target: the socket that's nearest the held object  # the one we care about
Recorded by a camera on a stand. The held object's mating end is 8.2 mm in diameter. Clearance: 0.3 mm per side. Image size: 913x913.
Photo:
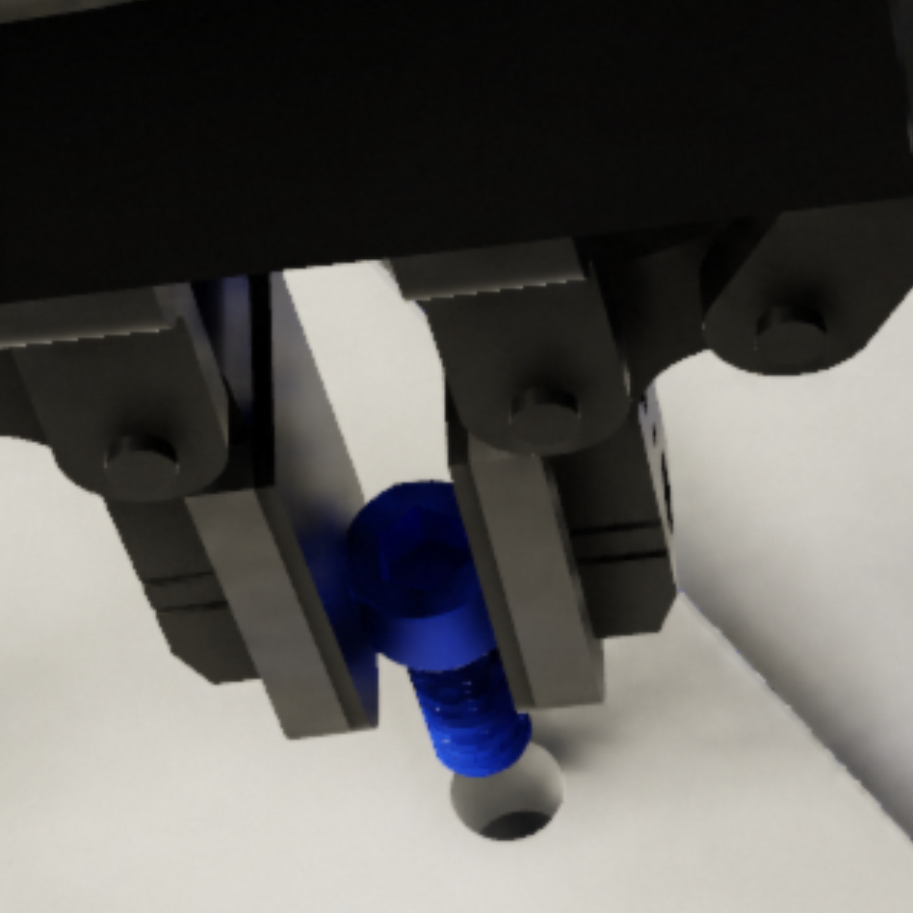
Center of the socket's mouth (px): [507, 788]
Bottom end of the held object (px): [482, 734]
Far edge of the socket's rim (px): [496, 740]
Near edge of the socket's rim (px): [518, 838]
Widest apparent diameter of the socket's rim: 111 px
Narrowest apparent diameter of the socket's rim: 98 px
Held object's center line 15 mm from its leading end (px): [451, 638]
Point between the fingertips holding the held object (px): [429, 571]
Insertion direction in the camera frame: [-0.01, 0.40, 0.91]
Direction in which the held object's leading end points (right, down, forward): [0.06, 0.47, 0.88]
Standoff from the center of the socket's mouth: 3.2 mm
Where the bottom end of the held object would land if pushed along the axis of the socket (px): [486, 751]
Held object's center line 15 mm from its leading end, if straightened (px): [463, 651]
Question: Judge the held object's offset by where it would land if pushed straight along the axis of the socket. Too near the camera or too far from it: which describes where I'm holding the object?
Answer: Too far from it.
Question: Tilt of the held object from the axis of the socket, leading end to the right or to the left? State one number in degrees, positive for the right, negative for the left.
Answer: 3
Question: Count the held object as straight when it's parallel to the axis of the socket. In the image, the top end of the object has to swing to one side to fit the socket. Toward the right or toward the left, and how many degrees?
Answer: Toward the right, 3°
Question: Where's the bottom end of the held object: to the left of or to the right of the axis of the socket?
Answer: Left
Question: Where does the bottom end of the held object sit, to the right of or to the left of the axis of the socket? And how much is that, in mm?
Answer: Left, 1.0 mm
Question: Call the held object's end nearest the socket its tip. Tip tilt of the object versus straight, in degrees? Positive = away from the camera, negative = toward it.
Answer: -5°
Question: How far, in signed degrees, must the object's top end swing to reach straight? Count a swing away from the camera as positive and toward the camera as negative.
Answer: -5°
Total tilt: 6°
